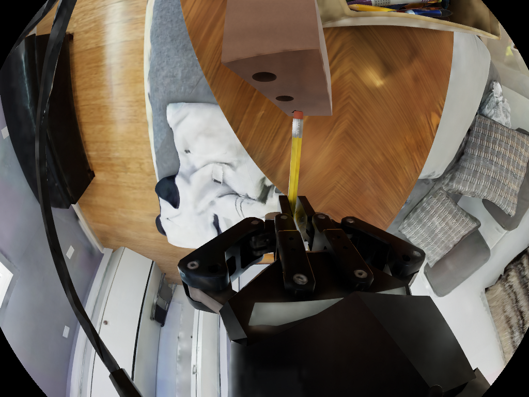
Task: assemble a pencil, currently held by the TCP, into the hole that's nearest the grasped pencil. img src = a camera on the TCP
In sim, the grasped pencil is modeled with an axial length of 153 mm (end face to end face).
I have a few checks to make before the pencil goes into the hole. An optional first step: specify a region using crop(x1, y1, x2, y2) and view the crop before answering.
crop(230, 60, 330, 160)
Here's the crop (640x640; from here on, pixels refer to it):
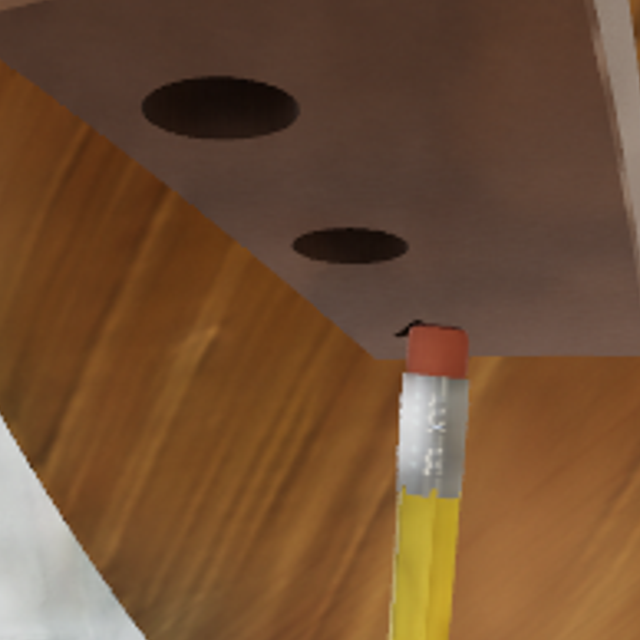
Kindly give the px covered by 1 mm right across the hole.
9.2
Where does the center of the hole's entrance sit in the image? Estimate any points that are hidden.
[350, 246]
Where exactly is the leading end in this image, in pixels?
[439, 323]
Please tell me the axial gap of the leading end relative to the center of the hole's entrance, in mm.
8.9 mm
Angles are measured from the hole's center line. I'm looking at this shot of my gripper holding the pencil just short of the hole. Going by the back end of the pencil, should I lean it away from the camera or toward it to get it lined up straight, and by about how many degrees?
Toward the camera, 17.0°
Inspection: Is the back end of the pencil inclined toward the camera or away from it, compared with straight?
The back end is inclined 17.0° away from the camera.
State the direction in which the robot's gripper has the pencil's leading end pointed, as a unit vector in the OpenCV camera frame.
[0.02, -0.88, -0.47]
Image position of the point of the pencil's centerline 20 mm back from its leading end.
[427, 501]
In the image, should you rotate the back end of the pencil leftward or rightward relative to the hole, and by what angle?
Rightward, 3.3°
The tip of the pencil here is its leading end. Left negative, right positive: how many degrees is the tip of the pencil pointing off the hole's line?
3.3°
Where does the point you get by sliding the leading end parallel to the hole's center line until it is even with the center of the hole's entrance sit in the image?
[438, 247]
